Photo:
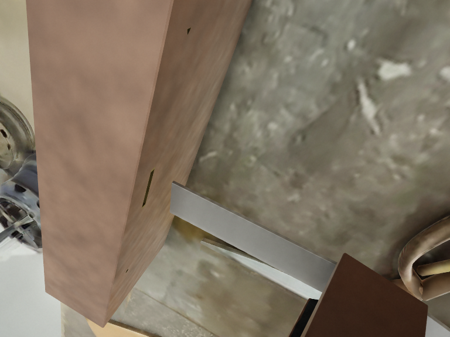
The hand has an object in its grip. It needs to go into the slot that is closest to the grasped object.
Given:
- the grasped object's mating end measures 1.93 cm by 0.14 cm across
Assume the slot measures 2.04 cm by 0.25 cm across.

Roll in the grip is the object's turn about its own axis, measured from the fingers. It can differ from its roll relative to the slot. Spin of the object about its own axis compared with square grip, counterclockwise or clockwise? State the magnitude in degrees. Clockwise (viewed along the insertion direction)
Counterclockwise, 5.3°
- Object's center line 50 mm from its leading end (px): (286, 258)

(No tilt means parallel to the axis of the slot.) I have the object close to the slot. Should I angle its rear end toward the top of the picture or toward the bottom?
Bottom

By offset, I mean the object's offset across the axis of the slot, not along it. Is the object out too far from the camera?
Yes
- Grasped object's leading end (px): (170, 196)

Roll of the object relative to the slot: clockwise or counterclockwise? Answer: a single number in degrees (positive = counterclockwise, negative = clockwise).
5.9
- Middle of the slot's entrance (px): (147, 189)

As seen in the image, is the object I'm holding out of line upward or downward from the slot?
upward
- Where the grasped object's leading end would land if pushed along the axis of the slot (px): (153, 186)

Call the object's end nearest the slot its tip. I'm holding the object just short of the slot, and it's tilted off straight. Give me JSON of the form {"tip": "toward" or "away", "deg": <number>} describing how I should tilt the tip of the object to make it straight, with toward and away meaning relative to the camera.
{"tip": "toward", "deg": 6.7}

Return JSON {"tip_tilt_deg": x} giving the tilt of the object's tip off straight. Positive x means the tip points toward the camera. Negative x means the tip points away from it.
{"tip_tilt_deg": -6.7}
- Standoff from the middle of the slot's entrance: 8.1 mm
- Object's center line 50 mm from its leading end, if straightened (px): (282, 260)
